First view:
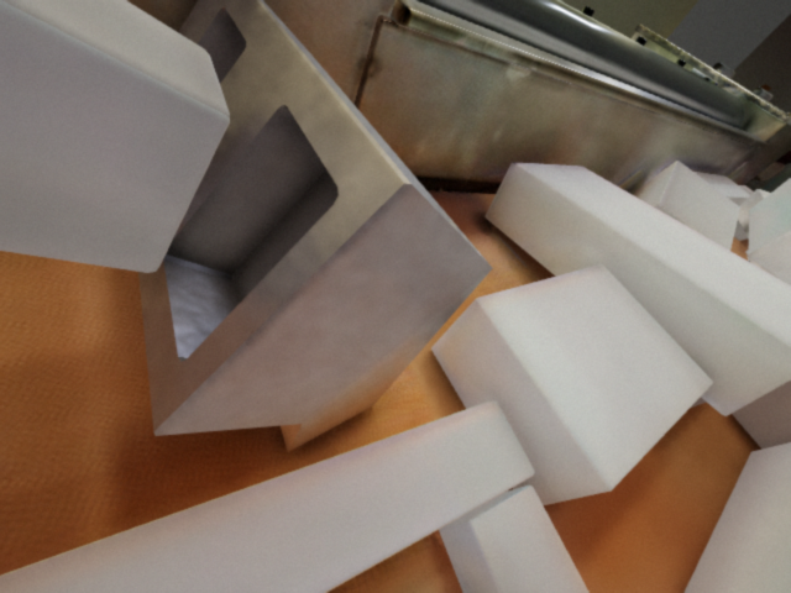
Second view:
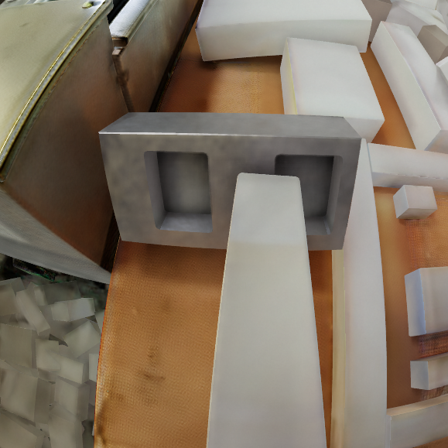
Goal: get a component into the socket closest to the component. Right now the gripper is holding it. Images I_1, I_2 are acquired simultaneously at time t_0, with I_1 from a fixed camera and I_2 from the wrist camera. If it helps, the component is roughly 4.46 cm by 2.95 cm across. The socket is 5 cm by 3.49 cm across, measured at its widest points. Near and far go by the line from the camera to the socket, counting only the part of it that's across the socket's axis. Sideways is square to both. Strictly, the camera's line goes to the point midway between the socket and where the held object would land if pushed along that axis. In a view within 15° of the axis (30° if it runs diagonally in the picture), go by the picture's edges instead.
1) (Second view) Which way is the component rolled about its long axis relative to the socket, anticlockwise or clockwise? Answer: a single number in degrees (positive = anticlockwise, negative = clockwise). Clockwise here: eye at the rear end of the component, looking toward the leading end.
-3
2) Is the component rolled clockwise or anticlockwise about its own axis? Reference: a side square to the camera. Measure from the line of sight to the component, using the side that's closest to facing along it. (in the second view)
clockwise
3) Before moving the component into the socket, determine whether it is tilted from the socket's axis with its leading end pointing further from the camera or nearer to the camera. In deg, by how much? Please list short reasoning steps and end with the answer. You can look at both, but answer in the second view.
If it were straight, the component would be seen about 32° from end-on
It's seen about 43° from end-on
Its rear end leans 43 - 32 = 11° further from the camera, so its leading end points nearer to the camera
=> 11° nearer
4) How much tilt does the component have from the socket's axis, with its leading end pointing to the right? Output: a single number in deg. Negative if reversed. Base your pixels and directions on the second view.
2
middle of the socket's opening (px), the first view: (232, 230)
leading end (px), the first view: (184, 168)
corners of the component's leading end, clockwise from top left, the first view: (212, 52), (235, 118), (157, 276), (150, 200)
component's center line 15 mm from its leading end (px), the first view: (100, 137)
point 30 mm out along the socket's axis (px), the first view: (39, 146)
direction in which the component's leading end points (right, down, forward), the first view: [0.66, 0.13, 0.74]
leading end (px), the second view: (265, 207)
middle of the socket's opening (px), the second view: (305, 198)
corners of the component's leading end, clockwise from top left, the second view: (238, 171), (299, 175), (288, 237), (237, 233)
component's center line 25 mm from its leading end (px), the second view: (264, 244)
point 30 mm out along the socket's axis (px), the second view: (313, 231)
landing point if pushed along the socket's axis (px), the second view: (265, 201)
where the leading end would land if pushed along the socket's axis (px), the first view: (209, 181)
